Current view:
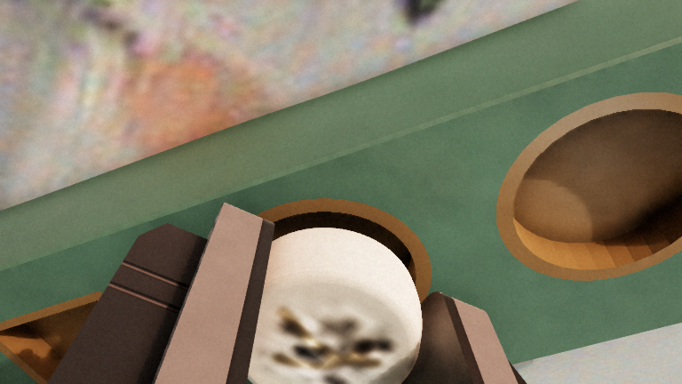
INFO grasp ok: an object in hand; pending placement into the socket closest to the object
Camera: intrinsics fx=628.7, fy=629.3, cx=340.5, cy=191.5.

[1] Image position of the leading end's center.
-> [327, 295]
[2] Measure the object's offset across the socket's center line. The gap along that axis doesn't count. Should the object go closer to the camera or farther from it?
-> Farther
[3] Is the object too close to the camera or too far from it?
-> Too close
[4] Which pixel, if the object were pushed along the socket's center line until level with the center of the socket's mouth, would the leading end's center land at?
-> [327, 249]
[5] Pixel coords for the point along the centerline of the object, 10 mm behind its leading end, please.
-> [323, 349]
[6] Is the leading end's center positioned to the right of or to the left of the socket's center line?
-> Right
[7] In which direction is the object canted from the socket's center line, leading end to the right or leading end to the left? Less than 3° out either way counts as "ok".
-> Right
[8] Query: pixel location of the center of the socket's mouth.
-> [323, 282]
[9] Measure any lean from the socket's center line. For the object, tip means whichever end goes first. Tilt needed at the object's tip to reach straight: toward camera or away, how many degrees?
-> Toward, 7°
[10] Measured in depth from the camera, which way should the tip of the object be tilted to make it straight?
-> Toward the camera
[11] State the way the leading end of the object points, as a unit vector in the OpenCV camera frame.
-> [0.04, -0.52, 0.85]
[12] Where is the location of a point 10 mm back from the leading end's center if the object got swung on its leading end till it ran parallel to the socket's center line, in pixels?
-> [328, 355]
